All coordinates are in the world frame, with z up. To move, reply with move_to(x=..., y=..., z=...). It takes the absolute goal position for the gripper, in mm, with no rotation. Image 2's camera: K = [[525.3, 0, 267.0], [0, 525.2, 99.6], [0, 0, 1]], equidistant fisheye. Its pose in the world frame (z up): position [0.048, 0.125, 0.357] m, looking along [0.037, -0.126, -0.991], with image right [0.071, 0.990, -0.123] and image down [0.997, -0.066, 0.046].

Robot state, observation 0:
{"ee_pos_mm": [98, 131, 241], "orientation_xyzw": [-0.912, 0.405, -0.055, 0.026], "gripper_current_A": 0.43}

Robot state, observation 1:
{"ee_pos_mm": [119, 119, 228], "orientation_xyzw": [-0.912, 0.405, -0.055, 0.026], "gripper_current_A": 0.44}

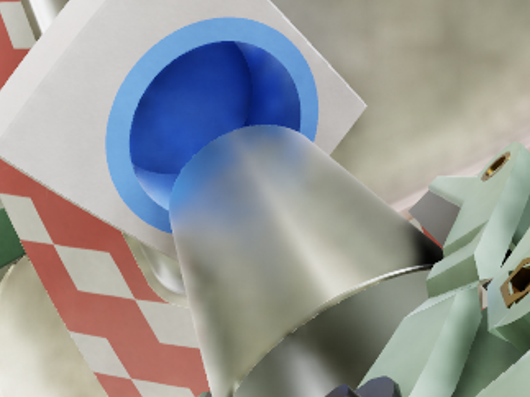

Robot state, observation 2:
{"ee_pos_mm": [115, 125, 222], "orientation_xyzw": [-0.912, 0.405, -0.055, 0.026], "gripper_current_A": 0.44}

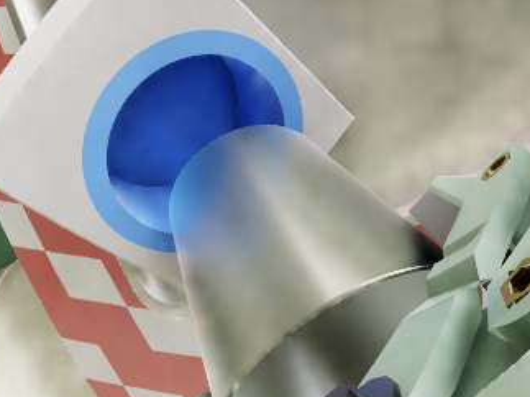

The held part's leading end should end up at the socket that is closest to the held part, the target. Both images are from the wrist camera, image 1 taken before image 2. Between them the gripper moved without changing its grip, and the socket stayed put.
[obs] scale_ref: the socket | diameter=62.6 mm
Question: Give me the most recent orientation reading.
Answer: [-0.912, 0.405, -0.055, 0.026]
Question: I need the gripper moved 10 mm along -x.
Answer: move_to(x=105, y=125, z=222)
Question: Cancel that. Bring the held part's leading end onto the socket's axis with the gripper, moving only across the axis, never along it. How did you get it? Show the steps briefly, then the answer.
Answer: Now at [115, 125, 222]
Move by [-14, -8, 11]
x: 115 - 14 = 101
y: 125 - 8 = 117
z: 222 + 11 = 233
Answer: move_to(x=101, y=117, z=233)
